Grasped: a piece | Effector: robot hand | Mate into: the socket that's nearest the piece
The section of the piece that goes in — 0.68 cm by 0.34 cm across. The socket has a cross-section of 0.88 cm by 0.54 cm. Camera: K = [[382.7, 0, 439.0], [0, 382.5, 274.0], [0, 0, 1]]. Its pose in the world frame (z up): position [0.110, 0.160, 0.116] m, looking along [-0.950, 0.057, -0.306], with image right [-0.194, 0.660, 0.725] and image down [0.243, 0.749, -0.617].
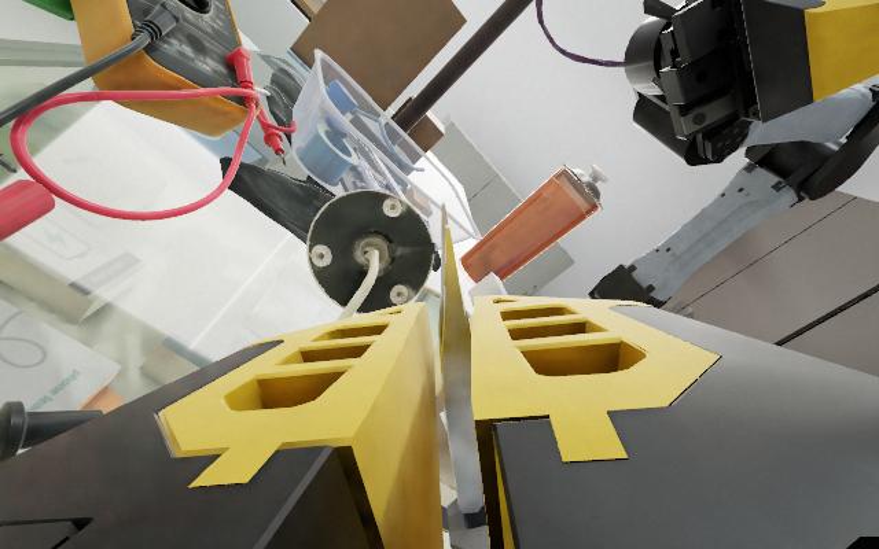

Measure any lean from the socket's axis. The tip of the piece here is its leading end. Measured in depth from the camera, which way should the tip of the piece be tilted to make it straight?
Toward the camera
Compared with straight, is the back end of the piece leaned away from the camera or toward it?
Toward the camera
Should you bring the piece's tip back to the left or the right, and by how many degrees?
The right, 8.6°
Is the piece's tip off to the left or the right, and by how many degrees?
The left, 8.6°
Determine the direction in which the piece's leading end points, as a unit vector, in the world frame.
[-0.27, 0.74, -0.62]
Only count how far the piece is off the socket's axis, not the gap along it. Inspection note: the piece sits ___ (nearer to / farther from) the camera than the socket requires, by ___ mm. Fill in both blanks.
Farther from, 2.0 mm
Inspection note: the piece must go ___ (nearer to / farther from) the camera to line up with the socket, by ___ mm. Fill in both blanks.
Nearer to, 2.0 mm
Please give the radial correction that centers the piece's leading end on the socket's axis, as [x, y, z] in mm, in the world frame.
[1.1, 1.3, 1.8]
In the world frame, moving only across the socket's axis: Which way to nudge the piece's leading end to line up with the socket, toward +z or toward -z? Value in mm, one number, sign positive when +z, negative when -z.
1.8
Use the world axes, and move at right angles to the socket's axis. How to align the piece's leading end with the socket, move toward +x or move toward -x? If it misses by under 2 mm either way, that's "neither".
neither
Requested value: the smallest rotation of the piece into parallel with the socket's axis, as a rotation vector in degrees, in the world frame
[11, 0, -4]
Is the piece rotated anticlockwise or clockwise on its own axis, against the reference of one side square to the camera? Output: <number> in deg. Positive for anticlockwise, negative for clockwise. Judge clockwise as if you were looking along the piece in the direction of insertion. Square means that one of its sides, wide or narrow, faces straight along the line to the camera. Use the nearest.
1.5
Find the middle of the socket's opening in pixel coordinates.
(479, 516)
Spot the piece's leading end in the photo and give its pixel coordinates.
(470, 507)
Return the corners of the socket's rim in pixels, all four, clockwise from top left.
(462, 510), (493, 503), (497, 522), (465, 530)
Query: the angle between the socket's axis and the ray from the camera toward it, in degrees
34.6°
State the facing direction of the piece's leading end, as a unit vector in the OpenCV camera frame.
[0.09, 0.87, 0.48]
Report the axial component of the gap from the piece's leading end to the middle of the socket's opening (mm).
2.0 mm
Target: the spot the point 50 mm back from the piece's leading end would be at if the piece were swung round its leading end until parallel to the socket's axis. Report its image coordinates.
(417, 364)
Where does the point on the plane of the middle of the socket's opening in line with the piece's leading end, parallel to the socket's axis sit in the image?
(472, 512)
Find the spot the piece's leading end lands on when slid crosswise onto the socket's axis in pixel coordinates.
(477, 511)
